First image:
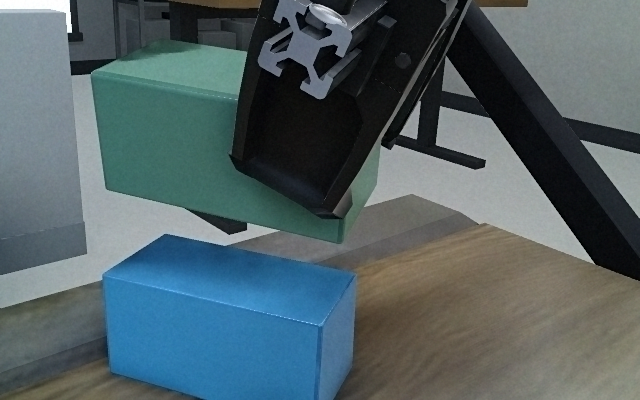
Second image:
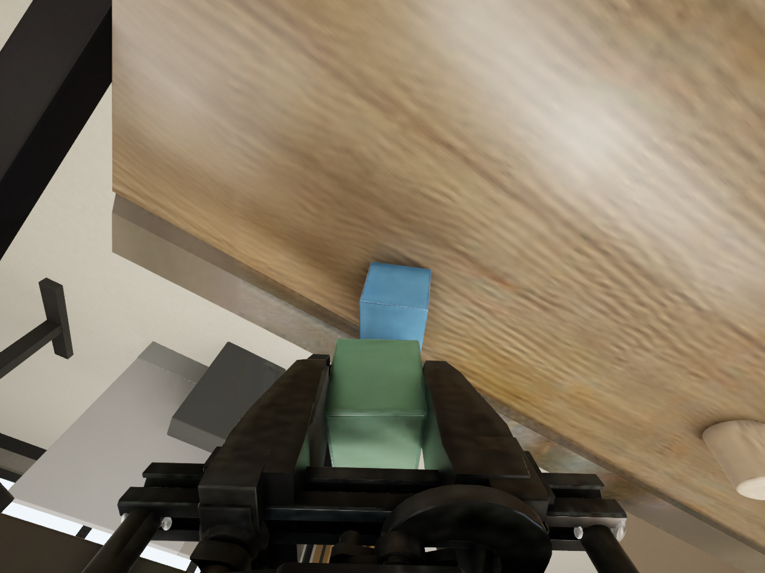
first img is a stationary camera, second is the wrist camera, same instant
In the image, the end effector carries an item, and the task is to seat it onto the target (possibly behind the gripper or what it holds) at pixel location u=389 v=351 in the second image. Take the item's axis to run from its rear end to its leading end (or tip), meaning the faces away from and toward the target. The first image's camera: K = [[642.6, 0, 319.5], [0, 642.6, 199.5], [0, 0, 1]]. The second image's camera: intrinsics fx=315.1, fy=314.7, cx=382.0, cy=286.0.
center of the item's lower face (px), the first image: [244, 188]
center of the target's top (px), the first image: [232, 273]
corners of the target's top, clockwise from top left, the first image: [98, 273], [165, 232], [360, 272], [321, 326]
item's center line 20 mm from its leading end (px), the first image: [243, 113]
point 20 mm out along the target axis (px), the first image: [232, 201]
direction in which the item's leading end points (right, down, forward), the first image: [-0.05, 0.86, 0.50]
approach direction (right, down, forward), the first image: [-0.05, 0.94, 0.34]
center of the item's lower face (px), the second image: [377, 390]
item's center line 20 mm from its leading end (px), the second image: [376, 437]
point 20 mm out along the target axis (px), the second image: [382, 387]
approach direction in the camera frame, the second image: [0.17, -0.61, 0.77]
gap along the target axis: 23.3 mm
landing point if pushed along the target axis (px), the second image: [386, 347]
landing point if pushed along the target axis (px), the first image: [243, 272]
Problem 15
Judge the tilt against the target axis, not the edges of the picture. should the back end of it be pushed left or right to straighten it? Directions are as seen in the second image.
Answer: left
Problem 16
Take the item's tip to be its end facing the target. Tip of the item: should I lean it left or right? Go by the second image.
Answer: Right.
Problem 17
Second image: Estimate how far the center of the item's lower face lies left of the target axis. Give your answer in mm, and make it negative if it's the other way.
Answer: 1.9
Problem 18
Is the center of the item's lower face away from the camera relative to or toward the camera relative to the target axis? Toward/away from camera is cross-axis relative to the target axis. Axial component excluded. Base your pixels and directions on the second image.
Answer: toward
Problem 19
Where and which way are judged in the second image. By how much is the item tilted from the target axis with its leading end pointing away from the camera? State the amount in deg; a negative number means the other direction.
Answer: 4
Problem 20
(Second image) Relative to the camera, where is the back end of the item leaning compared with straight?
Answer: Toward the camera
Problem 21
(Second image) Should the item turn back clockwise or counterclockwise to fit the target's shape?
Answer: clockwise
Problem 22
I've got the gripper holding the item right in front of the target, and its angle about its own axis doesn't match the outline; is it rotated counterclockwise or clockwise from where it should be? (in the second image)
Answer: It's rotated 2° counterclockwise from where it should be.
